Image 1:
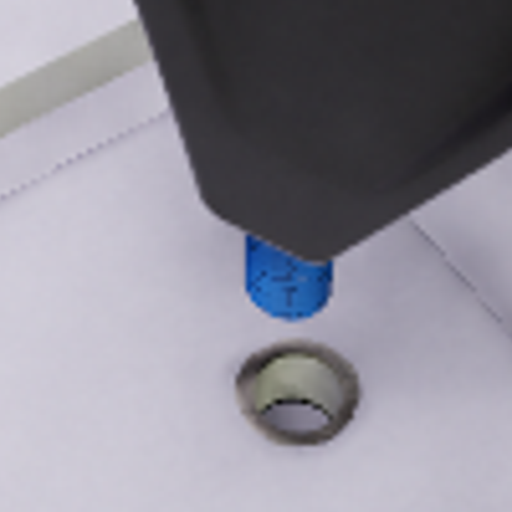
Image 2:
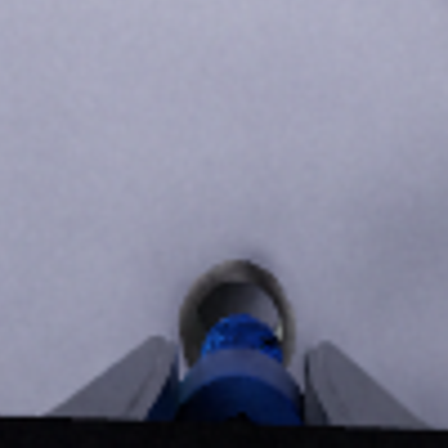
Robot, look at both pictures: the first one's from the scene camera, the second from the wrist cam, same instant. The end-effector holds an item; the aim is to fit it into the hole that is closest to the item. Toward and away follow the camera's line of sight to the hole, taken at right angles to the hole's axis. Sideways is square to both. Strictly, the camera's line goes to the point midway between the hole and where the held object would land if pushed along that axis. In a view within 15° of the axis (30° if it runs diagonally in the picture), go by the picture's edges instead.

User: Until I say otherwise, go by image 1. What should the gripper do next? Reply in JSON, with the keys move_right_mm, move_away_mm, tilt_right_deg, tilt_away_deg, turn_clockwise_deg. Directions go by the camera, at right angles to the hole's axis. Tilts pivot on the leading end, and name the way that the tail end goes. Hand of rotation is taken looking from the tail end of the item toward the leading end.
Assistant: {"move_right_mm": 1.6, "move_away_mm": -0.8, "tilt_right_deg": 1, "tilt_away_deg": 0, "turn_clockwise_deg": 0}
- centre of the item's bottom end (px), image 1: [288, 286]
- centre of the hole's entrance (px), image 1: [298, 391]
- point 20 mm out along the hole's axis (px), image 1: [306, 270]
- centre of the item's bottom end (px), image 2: [241, 360]
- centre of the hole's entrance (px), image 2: [237, 329]
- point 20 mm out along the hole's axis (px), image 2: [231, 392]
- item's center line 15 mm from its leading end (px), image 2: [238, 411]
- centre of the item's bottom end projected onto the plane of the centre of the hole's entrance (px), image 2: [245, 312]
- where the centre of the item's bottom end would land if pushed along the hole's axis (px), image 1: [282, 383]
